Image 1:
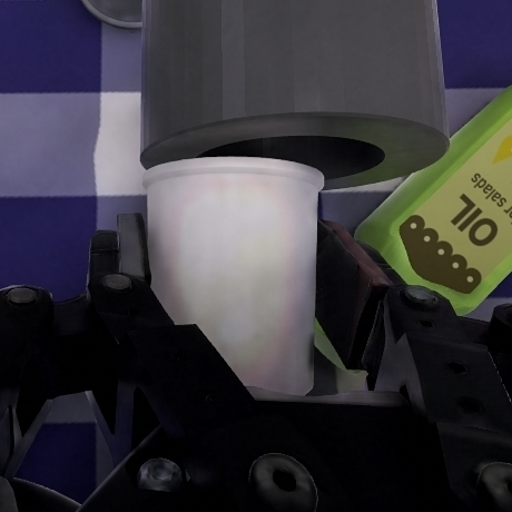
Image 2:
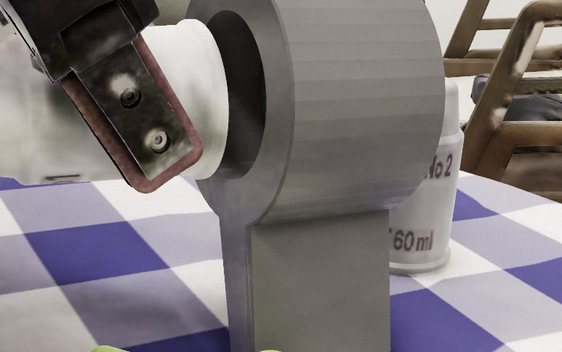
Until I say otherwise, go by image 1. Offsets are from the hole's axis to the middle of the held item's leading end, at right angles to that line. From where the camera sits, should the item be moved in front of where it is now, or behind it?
in front

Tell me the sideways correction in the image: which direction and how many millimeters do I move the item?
Right, 13.6 mm

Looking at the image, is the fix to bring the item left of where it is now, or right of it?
The fix is to bring it right.
